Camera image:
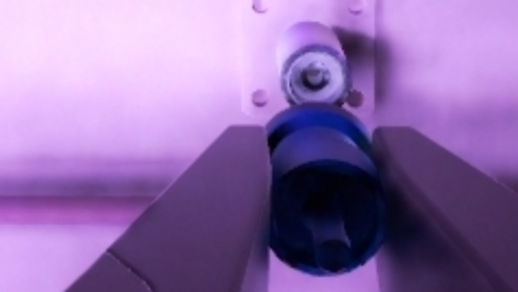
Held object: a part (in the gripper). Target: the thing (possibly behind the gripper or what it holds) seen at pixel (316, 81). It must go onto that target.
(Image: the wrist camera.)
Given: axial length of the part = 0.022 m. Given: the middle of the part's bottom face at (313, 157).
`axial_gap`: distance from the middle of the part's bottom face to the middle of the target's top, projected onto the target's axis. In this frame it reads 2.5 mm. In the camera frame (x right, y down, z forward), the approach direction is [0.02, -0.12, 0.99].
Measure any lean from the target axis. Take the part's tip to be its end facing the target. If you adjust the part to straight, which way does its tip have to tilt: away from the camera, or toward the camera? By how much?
Away from the camera, 6 degrees

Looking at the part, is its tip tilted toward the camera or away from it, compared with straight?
toward

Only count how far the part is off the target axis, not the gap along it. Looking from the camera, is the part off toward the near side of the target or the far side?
Far side

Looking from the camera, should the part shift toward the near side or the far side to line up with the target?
Near side

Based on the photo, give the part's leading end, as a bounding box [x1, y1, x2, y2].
[252, 99, 374, 213]

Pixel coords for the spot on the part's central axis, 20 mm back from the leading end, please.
(331, 247)

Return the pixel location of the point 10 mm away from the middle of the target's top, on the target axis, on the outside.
(323, 105)

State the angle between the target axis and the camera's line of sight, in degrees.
15 degrees

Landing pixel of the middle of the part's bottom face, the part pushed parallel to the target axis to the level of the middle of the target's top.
(312, 150)

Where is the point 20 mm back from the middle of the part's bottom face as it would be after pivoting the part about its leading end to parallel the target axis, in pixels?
(328, 227)
